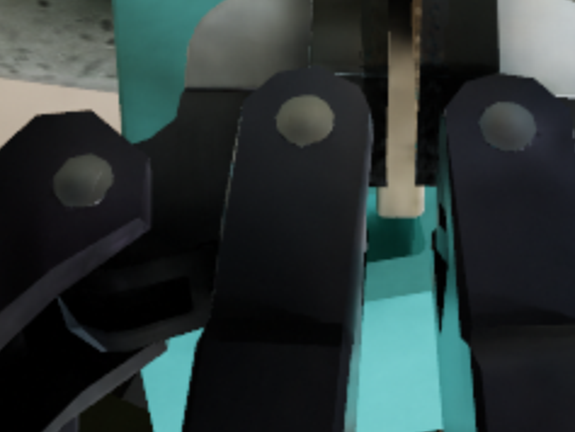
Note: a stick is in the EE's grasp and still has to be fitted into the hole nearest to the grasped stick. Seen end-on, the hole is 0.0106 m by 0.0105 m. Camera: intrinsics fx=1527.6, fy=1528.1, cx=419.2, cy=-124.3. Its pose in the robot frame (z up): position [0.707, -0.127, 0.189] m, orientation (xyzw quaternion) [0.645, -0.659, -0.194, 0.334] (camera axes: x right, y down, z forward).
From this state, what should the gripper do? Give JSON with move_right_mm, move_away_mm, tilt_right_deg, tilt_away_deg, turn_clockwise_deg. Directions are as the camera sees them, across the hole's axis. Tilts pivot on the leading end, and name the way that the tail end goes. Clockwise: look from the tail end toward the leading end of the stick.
{"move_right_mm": -2.2, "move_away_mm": 1.5, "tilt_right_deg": 0, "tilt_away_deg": 7, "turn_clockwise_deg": -10}
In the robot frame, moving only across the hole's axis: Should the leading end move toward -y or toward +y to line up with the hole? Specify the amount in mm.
+y, 2 mm
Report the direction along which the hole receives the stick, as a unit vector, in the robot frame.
[-1.00, -0.03, 0.00]
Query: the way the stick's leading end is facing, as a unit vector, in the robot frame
[-0.99, -0.06, -0.12]
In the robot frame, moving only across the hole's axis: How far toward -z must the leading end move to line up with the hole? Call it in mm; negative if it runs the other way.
2
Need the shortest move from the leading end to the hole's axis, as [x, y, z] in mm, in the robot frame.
[-0.1, 1.8, -1.9]
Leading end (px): (399, 197)
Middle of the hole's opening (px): (382, 226)
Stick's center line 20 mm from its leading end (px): (401, 121)
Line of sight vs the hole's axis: 33°
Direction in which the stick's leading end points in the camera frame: [-0.02, 0.63, 0.78]
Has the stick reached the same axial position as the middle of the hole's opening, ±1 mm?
No
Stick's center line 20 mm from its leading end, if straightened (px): (402, 104)
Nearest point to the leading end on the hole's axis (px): (383, 187)
